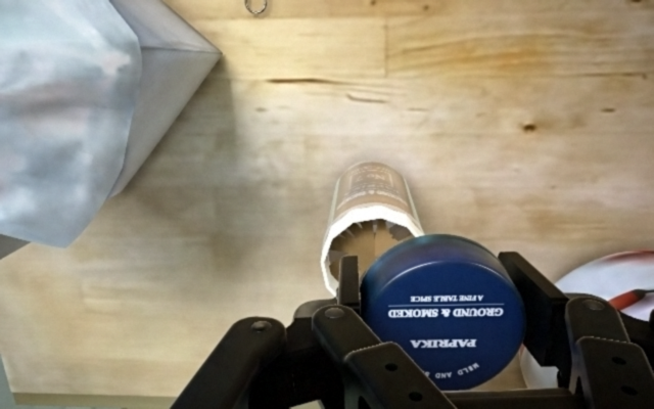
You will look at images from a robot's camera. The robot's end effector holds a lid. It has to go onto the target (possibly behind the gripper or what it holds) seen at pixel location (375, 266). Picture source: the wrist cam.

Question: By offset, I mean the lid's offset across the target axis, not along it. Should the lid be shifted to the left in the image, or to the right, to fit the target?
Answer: It should be shifted to the left.
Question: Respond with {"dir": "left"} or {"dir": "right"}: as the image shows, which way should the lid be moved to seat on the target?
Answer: {"dir": "left"}
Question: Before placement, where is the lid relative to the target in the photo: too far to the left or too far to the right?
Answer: It's too far to the right.
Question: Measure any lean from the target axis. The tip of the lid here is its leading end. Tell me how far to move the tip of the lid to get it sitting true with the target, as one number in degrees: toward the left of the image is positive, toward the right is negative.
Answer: -2°
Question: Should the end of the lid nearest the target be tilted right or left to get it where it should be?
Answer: right
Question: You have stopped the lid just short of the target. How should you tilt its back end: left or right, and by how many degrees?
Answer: Left, 2°
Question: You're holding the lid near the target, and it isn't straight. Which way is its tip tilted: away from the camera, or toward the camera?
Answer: toward
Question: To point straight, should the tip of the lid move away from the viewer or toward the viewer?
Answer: away
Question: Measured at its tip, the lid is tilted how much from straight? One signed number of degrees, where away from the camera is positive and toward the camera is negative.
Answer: -5°
